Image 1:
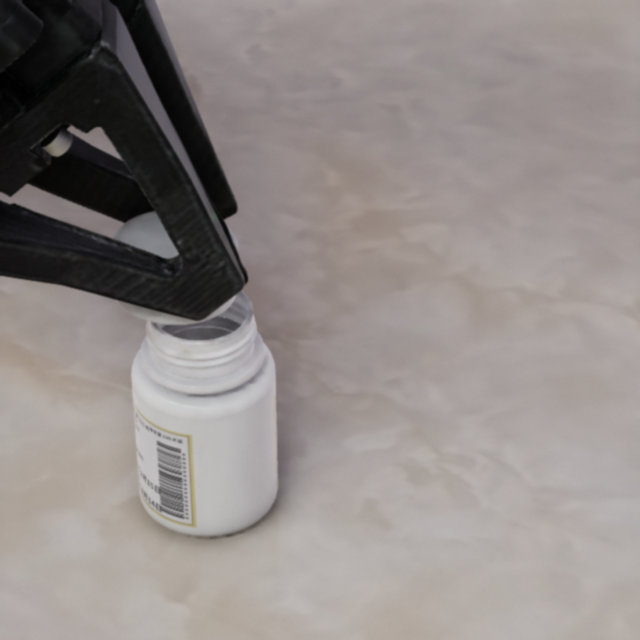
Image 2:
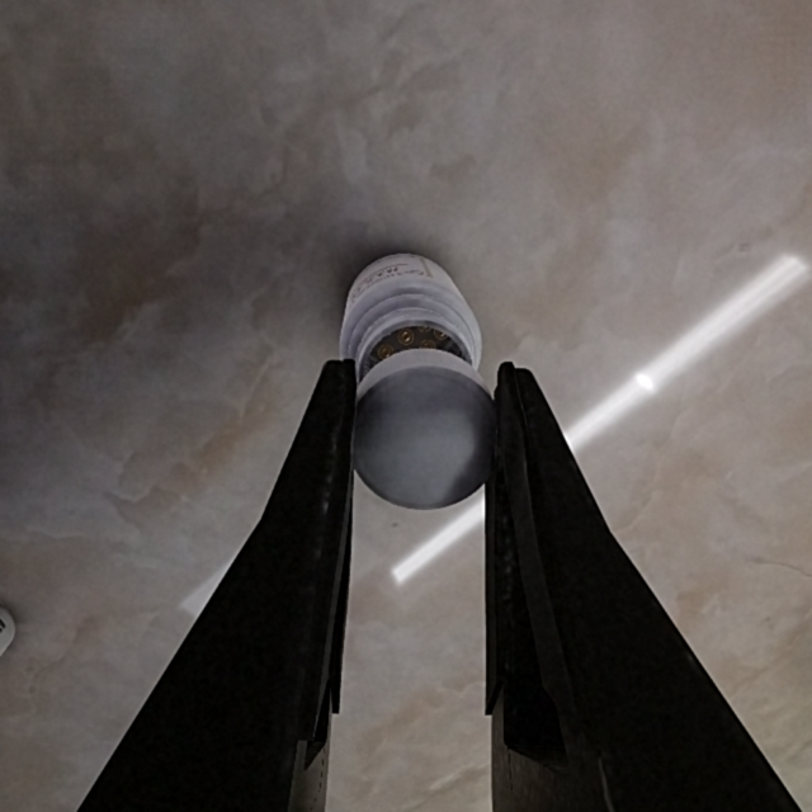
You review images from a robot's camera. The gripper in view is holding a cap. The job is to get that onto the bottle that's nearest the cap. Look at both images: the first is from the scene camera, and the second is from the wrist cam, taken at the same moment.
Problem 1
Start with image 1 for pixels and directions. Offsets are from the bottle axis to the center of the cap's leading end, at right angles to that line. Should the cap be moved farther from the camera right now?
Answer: Yes
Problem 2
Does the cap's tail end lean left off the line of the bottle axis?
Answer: No
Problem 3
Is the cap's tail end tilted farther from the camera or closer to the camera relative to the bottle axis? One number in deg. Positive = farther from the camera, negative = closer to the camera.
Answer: 2
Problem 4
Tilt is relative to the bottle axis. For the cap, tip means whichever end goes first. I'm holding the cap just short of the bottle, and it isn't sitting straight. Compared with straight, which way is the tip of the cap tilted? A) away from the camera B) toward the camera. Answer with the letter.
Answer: B
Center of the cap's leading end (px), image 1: (174, 288)
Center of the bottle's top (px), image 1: (200, 310)
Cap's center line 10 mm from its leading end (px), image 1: (175, 252)
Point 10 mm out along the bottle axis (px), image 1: (199, 276)
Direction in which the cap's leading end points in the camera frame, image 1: [-0.07, 0.81, 0.58]
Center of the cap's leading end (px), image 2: (422, 417)
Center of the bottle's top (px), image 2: (416, 376)
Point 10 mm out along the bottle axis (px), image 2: (419, 395)
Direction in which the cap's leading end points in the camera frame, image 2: [-0.02, -0.33, 0.94]
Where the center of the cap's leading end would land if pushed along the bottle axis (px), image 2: (419, 402)
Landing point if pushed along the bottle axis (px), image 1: (175, 314)
